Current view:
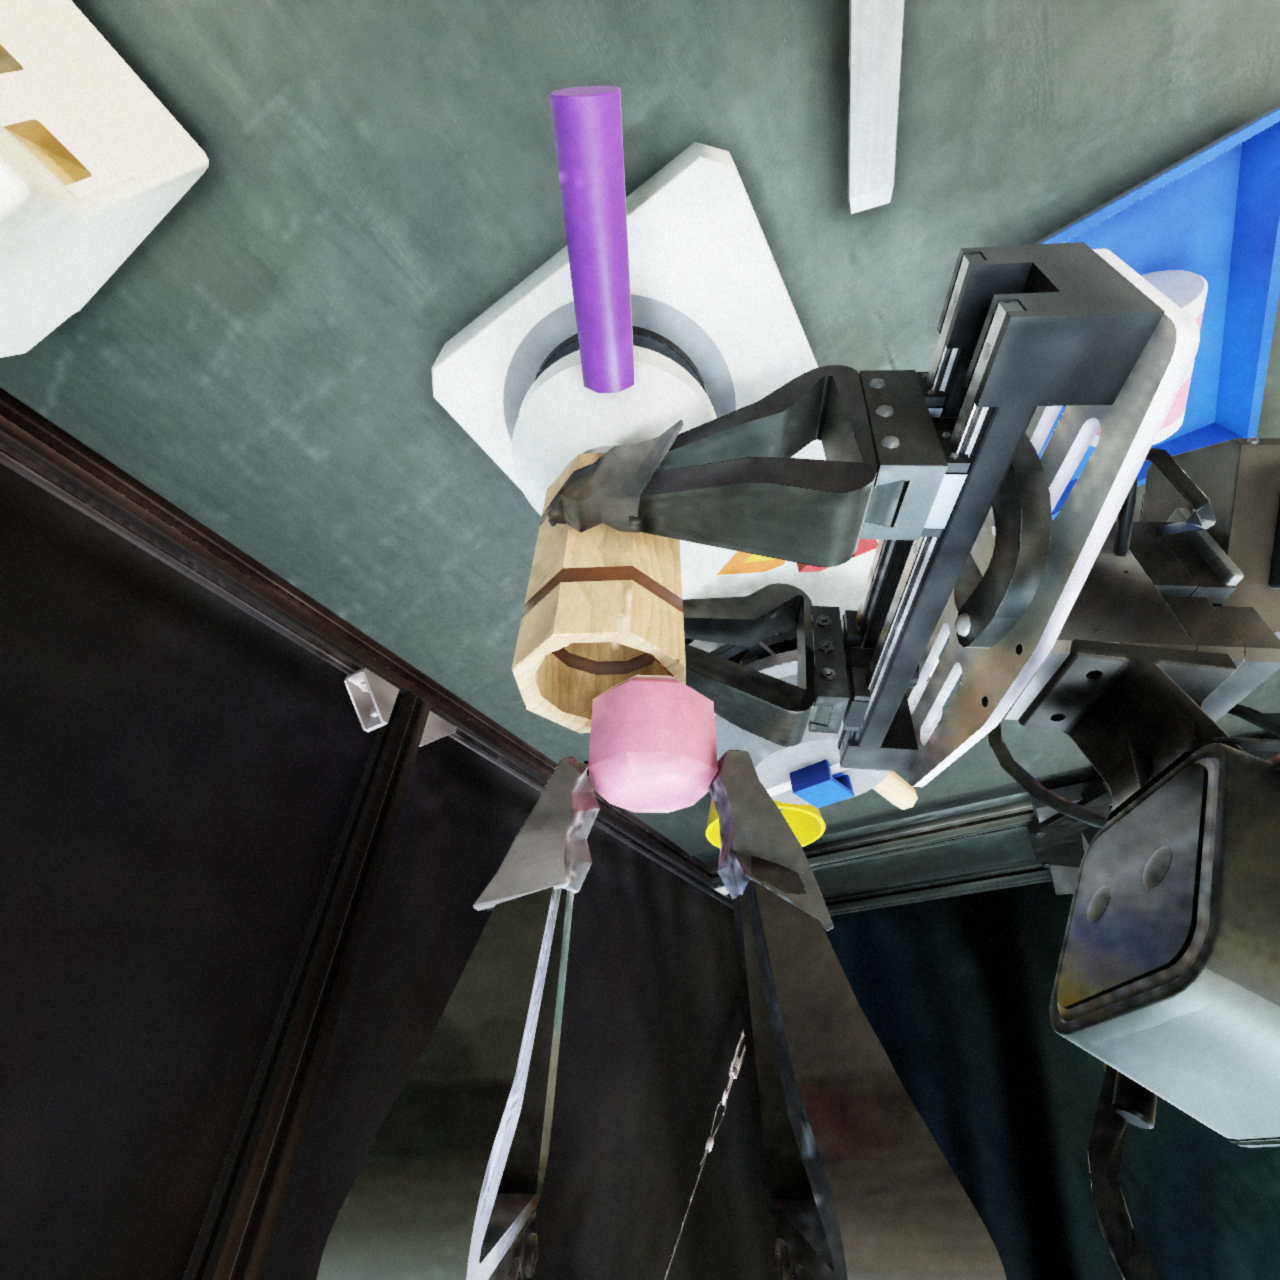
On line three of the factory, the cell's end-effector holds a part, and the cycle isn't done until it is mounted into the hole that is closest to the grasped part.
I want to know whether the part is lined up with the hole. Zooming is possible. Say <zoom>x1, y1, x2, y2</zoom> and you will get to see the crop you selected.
<zoom>330, 450, 820, 940</zoom>
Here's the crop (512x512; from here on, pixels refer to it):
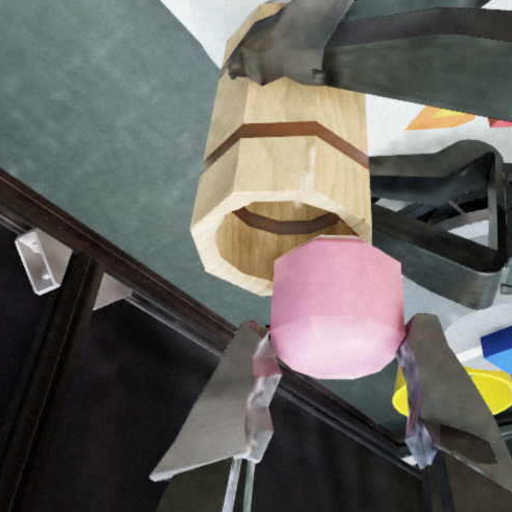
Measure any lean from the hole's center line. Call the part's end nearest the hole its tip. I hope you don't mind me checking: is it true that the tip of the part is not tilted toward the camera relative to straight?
No
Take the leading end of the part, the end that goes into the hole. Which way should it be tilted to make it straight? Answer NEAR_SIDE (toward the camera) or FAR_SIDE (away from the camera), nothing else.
FAR_SIDE
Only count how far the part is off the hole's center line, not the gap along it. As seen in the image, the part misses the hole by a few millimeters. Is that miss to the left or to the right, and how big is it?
To the right, 12.4 mm
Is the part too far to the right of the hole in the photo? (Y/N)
Y
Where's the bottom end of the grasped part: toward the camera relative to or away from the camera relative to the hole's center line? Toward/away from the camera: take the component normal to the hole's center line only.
Toward
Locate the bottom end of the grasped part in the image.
(336, 256)
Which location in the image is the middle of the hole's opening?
(283, 249)
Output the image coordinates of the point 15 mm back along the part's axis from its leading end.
(336, 318)
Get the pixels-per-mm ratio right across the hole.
4.2
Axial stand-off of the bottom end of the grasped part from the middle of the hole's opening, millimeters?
6.3 mm
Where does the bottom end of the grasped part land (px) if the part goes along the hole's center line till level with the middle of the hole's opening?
(336, 234)
